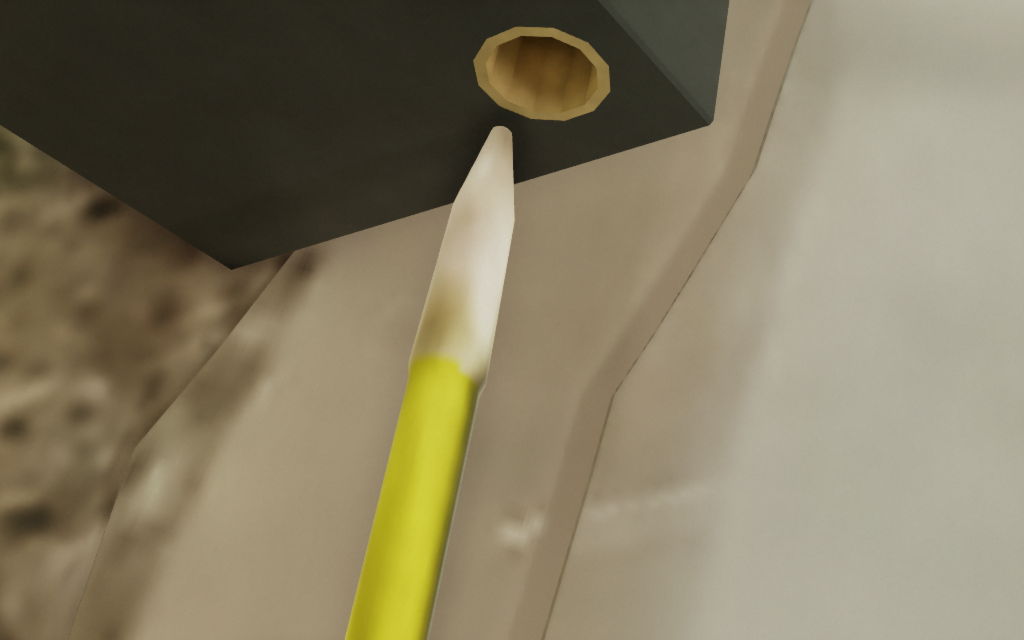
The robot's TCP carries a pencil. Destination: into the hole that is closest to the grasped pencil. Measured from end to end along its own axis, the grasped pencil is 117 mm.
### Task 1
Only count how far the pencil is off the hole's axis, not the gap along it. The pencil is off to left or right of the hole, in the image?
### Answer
Left
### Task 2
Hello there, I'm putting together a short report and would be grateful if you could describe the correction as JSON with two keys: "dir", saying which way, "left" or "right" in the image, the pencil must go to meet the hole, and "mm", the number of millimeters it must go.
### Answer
{"dir": "right", "mm": 2.2}
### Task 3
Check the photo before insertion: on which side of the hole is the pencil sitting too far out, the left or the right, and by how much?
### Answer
The left, 2.2 mm
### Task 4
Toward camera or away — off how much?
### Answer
7.8 mm away from the camera.
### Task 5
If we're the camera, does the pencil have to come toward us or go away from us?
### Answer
toward us
